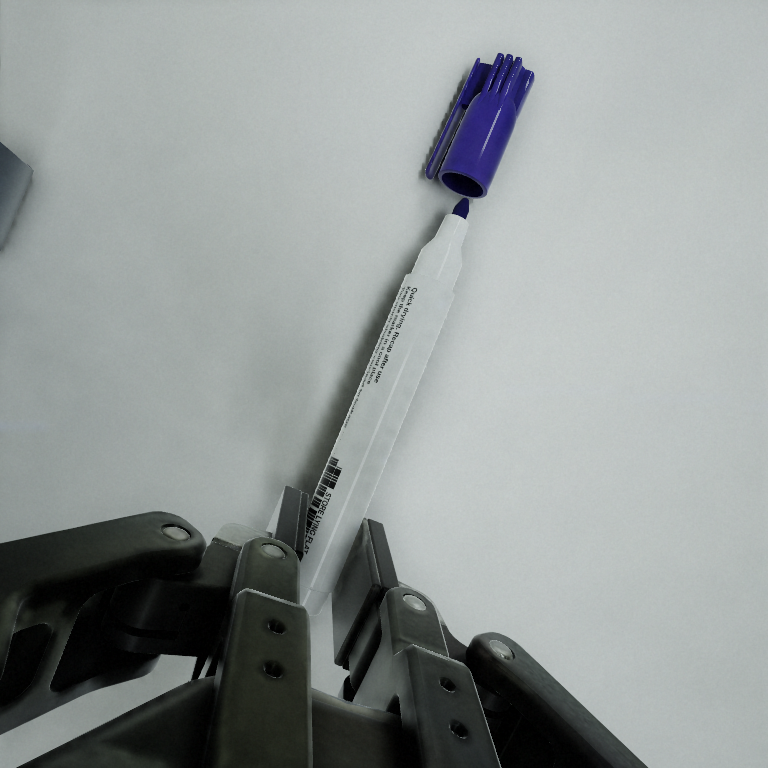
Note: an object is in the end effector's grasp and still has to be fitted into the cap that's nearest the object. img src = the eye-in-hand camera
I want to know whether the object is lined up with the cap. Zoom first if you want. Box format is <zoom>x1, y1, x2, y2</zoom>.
<zoom>370, 110, 530, 270</zoom>
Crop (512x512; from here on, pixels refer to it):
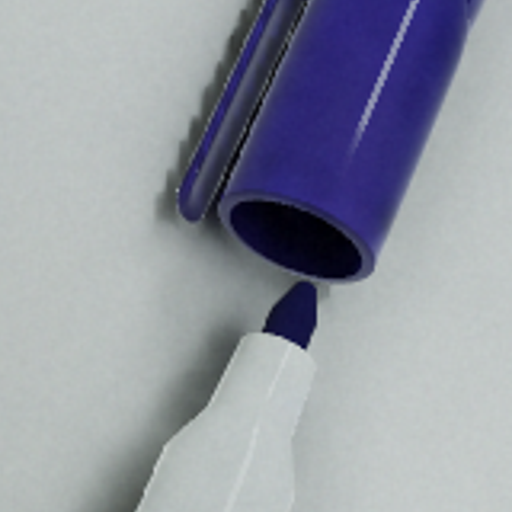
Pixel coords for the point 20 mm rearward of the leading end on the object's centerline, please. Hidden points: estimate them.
(226, 479)
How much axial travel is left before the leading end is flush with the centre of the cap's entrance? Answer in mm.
4.7 mm
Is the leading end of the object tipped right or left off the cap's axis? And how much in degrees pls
left, 1°
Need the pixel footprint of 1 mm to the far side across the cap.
4.5
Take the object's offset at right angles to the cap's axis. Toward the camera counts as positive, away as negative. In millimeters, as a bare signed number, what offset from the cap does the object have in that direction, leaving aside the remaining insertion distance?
3.8
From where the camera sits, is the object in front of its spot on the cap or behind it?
in front
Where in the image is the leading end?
(308, 282)
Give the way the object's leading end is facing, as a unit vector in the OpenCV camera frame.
[0.38, -0.92, 0.13]
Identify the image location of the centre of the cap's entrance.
(295, 240)
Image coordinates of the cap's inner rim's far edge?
(284, 266)
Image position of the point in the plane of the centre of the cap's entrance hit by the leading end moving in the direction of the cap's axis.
(328, 235)
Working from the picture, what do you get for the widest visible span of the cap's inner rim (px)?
143 px
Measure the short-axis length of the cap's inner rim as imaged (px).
59 px
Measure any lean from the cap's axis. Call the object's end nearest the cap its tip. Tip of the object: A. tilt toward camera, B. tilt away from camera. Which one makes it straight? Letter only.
A
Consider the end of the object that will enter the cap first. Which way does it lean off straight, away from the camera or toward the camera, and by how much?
Away from the camera, 5°
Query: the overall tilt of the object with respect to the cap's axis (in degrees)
5°
